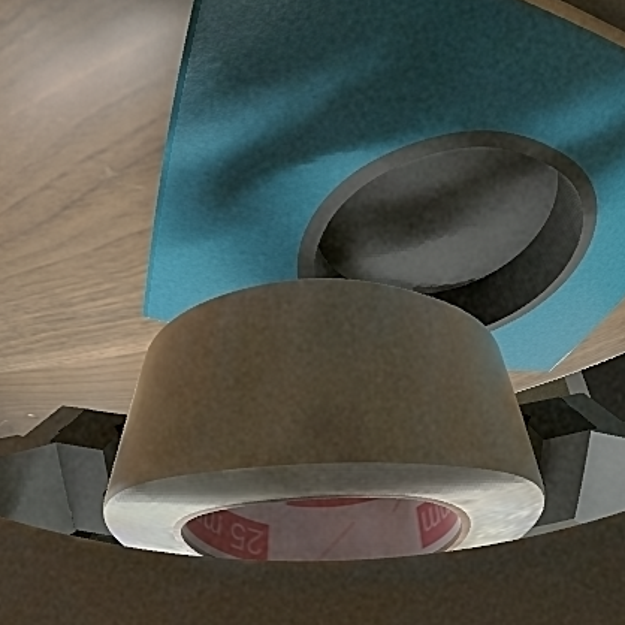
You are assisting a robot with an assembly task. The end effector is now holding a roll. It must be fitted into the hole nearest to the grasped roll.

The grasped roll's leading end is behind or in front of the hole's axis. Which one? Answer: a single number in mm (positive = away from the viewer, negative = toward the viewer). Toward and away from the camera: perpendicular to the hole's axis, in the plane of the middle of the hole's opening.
-10.2
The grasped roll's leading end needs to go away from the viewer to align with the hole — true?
yes
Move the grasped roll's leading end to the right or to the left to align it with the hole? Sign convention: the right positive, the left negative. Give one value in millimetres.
31.9
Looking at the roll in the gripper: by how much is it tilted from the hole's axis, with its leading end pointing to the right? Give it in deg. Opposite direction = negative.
-1
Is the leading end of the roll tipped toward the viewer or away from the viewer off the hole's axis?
away
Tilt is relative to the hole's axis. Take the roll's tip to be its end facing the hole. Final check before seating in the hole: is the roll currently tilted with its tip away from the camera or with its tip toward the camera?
It is tilted with its tip 7° away from the camera.
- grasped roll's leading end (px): x=322, y=407
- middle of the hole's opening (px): x=453, y=262
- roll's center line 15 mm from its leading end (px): x=324, y=477
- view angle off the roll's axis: 57 degrees
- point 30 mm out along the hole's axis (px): x=481, y=366
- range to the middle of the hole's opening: 12.8 cm
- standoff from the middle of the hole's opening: 38.8 mm
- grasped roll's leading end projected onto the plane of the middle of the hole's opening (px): x=318, y=257
